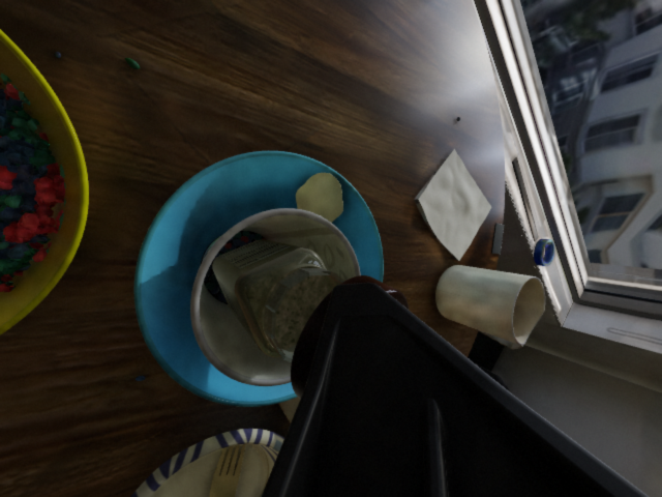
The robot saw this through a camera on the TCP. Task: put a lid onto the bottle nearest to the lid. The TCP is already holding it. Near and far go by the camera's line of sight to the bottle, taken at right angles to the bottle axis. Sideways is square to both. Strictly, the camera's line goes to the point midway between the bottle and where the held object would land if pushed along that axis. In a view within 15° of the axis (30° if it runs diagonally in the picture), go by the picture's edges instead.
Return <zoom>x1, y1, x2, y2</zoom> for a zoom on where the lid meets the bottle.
<zoom>210, 210, 420, 420</zoom>
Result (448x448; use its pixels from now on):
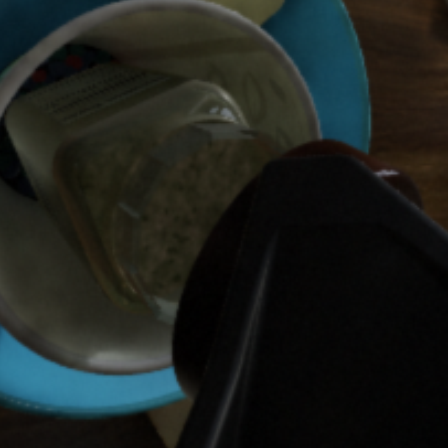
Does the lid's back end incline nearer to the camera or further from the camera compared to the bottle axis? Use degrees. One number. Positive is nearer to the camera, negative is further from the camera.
-20
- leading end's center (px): (284, 272)
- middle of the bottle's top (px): (230, 232)
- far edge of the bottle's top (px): (296, 276)
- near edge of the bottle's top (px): (151, 179)
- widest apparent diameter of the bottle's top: 214 px
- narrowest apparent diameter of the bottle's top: 171 px
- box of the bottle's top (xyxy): [131, 130, 312, 334]
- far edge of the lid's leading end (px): (334, 304)
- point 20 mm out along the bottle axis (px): (291, 272)
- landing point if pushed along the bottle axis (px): (227, 233)
